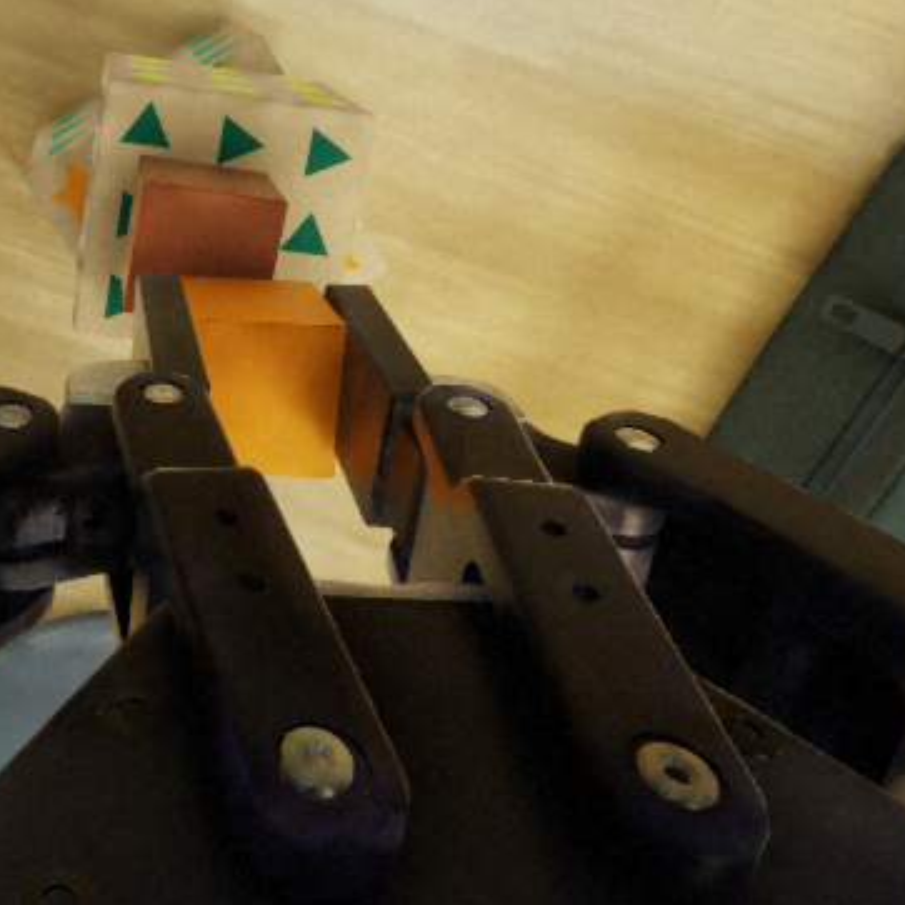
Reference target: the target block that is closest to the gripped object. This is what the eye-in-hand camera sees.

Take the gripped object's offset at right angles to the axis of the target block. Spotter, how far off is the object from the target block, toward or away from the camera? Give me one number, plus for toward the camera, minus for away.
-16 mm
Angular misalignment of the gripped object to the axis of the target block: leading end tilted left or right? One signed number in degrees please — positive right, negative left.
-3
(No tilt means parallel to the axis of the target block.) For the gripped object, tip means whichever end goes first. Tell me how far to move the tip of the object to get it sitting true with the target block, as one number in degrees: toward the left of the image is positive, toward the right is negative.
-3°
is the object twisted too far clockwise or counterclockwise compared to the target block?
counterclockwise
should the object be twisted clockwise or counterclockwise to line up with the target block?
clockwise
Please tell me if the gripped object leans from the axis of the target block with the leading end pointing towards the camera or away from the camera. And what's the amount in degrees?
Away, 2°
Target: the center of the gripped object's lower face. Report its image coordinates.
(235, 346)
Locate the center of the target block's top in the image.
(204, 258)
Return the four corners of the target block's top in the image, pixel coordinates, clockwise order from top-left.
(144, 180), (290, 201), (262, 334), (121, 313)
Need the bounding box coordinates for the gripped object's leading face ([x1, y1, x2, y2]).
[159, 274, 313, 415]
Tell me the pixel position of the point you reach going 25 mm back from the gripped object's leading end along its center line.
(261, 399)
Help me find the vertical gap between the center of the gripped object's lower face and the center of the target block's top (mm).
3 mm
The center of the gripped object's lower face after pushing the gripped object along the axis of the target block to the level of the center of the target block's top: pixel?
(233, 339)
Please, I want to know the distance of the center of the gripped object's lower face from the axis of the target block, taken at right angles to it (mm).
16 mm
